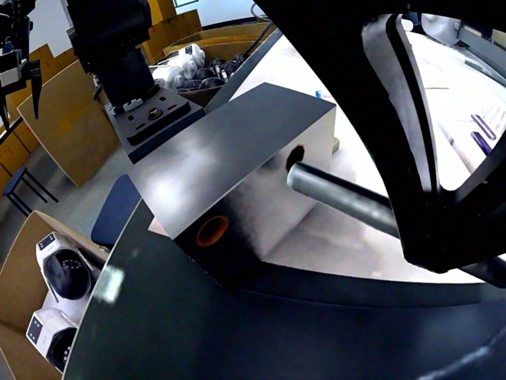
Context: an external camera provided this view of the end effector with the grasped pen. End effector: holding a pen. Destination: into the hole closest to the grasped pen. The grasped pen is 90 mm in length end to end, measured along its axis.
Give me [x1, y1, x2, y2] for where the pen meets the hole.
[210, 80, 380, 250]
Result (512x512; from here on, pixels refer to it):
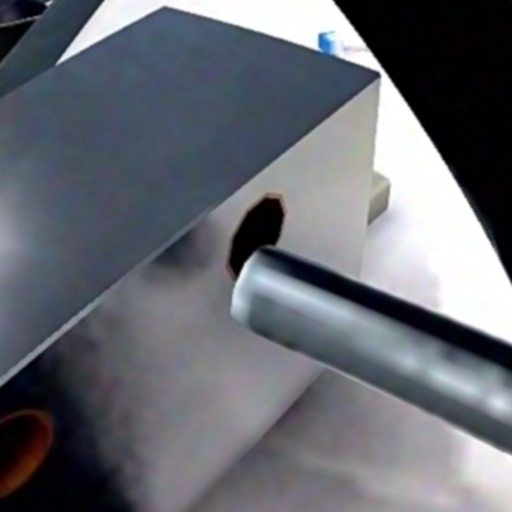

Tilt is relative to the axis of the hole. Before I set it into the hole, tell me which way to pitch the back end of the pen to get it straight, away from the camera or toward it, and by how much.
Toward the camera by 3.2°

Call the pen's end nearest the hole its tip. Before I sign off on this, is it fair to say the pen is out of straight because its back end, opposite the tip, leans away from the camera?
Yes

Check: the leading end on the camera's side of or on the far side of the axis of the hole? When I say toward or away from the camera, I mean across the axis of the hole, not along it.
camera's side

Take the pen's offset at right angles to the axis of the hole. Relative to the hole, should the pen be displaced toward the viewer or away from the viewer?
Away from the viewer

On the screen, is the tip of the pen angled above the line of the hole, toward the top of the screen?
No

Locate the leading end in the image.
(253, 285)

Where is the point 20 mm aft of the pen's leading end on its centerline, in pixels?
(420, 357)

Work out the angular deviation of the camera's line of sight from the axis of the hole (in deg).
62.5

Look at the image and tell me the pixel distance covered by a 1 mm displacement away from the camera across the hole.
3.8

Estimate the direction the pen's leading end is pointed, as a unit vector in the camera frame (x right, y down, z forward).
[-0.77, -0.38, 0.51]

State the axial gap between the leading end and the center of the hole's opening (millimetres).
5.3

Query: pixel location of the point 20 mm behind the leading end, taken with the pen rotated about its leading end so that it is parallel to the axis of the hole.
(408, 378)

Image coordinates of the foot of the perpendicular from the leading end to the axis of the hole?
(292, 256)

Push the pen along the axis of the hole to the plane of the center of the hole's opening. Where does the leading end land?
(217, 264)
